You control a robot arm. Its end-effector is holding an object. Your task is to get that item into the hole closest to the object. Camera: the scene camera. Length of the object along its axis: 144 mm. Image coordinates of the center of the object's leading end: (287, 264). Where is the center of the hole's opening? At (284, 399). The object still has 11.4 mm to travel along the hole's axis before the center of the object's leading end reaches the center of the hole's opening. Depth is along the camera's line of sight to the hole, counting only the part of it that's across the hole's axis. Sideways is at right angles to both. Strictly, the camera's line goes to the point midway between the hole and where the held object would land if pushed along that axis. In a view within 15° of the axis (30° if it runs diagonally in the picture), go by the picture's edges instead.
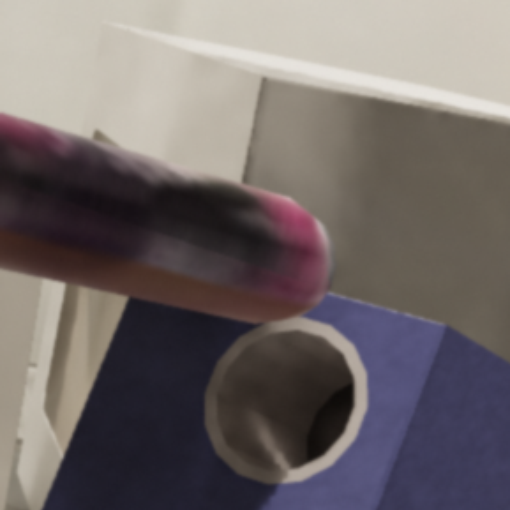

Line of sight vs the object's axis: 37.2 degrees
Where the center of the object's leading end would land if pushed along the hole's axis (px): (344, 297)

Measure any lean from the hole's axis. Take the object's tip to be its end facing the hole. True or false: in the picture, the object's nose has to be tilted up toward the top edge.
False

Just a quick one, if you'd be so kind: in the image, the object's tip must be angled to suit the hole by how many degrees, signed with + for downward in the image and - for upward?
+9.7°
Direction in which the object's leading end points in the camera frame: [0.45, 0.16, 0.88]
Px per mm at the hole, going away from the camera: 7.1

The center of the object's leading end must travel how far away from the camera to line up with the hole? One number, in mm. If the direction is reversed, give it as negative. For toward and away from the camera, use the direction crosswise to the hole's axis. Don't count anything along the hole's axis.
0

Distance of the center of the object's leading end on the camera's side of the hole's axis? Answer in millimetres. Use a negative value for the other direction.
0
